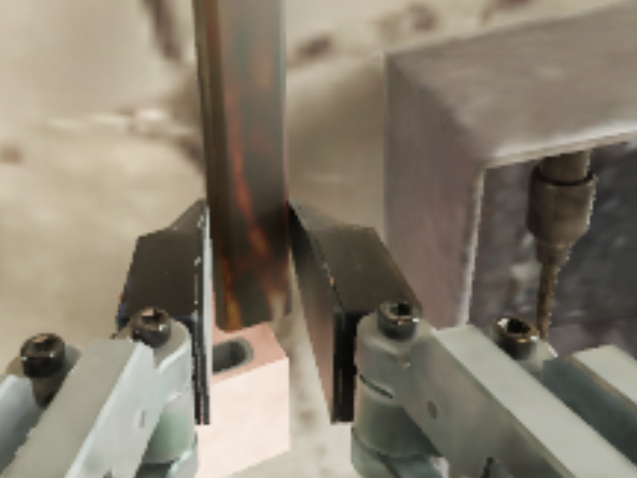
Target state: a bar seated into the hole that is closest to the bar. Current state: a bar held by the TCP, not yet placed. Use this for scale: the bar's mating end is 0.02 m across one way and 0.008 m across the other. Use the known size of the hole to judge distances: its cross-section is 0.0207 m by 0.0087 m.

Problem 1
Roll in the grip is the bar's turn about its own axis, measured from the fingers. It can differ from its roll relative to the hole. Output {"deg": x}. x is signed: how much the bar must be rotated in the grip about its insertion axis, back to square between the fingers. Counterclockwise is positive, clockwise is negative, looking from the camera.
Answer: {"deg": -25}

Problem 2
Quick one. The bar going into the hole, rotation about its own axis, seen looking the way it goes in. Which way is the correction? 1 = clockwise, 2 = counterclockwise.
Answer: 1

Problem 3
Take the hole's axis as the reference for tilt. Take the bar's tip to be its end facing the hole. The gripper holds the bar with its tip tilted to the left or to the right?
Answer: The tip is tilted to the left.

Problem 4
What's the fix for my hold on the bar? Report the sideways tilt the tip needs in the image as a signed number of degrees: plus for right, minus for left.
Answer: 2°

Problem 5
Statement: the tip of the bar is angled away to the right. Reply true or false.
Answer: false

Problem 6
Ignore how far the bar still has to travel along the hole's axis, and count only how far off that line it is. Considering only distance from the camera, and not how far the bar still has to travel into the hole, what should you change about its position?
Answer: Move it farther from the camera

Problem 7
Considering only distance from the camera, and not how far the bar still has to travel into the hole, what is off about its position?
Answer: It is too close to the camera

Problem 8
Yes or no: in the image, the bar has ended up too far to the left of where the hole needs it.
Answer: No

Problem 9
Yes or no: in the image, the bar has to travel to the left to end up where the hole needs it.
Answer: Yes

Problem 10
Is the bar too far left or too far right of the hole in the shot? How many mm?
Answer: Right, 12.4 mm

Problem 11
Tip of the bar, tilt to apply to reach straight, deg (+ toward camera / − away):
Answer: -15°

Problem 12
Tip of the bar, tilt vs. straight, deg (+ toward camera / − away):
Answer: 15°
